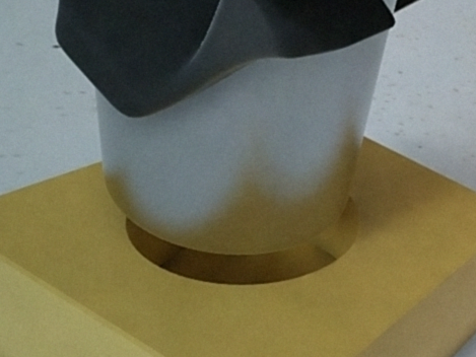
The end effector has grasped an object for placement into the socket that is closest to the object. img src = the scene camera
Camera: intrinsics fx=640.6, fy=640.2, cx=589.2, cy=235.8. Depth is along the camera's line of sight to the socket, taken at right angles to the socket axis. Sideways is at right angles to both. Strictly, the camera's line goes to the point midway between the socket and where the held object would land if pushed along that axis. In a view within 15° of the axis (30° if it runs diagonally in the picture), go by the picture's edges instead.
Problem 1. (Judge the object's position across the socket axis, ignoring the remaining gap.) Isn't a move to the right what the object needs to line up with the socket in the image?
Yes

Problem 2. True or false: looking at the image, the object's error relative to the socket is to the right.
False

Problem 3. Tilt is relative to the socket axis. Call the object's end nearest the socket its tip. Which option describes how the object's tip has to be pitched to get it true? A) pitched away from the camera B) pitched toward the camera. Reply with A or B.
B

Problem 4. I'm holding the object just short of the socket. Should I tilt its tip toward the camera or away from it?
Toward the camera.

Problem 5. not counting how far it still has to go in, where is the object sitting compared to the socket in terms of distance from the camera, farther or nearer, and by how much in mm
nearer, 1.2 mm

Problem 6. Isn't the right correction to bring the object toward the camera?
No

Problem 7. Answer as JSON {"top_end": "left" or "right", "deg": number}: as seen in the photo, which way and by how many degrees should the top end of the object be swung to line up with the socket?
{"top_end": "left", "deg": 5}
